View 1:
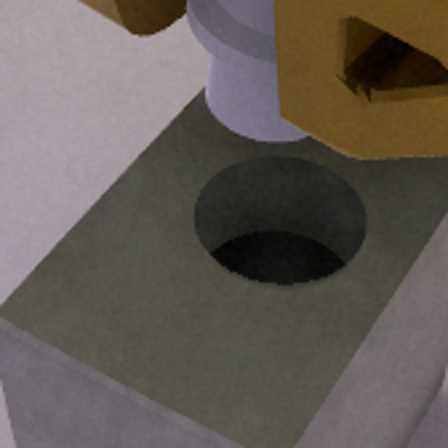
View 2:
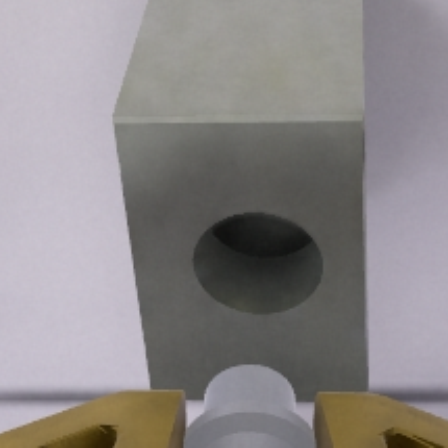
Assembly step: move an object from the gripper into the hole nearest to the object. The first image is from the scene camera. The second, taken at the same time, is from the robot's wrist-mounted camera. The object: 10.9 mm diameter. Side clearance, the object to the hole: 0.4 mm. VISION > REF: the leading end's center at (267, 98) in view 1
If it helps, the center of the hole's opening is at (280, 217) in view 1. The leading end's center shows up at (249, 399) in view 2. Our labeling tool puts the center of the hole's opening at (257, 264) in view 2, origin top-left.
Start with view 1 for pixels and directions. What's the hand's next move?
Swing the object's back end 5.5 degrees left, pivoting on its leading end. Move the object 1.3 mm right and 2.7 mm farther from the camera. Then push it straight in.
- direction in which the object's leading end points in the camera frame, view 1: [-0.26, 0.76, 0.59]
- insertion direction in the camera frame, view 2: [0.08, -0.50, 0.86]
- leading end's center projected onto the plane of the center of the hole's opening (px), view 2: (260, 290)
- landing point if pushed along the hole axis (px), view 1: (259, 246)
